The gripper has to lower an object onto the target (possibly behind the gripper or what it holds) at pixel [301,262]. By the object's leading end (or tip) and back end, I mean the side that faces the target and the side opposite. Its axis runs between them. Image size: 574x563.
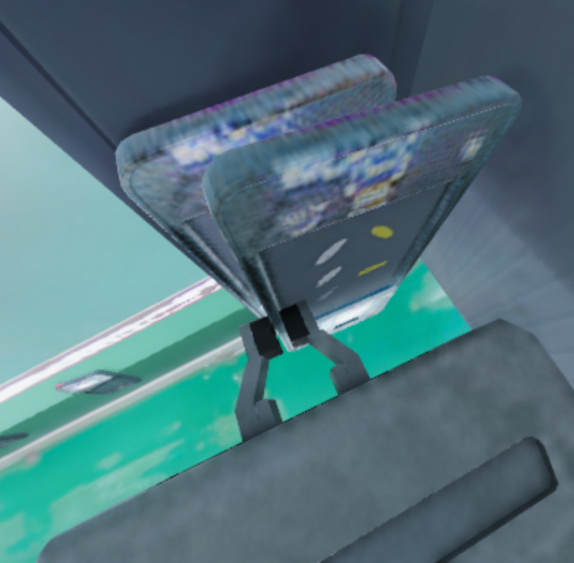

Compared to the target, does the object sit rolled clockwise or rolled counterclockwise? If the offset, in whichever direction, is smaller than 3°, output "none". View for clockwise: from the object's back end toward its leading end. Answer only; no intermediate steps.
Clockwise

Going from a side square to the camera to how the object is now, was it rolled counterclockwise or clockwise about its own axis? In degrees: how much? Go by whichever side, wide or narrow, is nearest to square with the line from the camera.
Clockwise, 16°

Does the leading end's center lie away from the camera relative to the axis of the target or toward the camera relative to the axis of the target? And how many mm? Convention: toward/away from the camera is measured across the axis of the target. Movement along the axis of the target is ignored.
Toward, 1.5 mm

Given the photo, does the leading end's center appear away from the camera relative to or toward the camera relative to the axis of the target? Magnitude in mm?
Toward, 1.5 mm

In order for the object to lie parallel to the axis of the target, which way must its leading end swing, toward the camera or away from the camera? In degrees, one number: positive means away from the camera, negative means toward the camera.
-2
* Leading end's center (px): (338, 275)
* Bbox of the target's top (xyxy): [96, 59, 406, 326]
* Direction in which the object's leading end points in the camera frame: [-0.41, -0.82, 0.40]
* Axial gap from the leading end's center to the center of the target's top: 18.3 mm
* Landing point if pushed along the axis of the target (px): (324, 248)
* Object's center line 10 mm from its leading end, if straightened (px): (347, 290)
